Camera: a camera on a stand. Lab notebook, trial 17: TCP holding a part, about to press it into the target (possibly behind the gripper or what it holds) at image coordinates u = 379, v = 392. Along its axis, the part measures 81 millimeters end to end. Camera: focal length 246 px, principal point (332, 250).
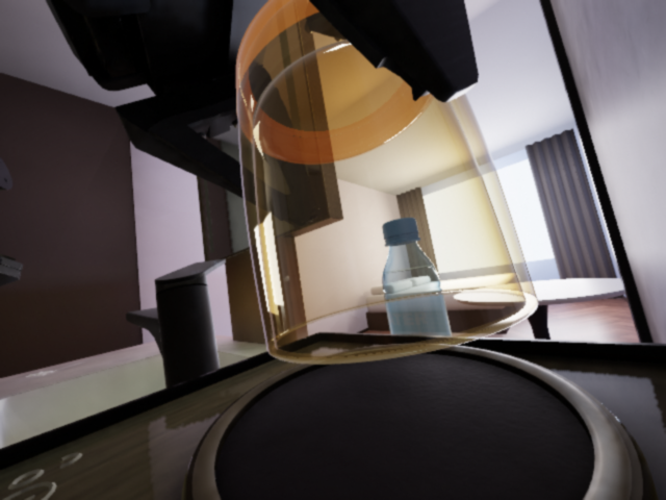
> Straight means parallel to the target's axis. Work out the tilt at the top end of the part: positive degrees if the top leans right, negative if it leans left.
-3°

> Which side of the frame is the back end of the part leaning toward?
Left

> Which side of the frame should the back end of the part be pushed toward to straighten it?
Right

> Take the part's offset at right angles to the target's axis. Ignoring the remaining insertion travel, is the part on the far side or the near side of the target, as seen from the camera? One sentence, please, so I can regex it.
It is on the far side.

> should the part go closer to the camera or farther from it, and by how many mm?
closer to the camera, 4.8 mm

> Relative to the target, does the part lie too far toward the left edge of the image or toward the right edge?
It lies too far toward the right edge.

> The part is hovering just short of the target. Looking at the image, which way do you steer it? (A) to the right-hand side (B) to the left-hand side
B

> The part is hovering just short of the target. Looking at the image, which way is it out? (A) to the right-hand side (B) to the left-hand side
A
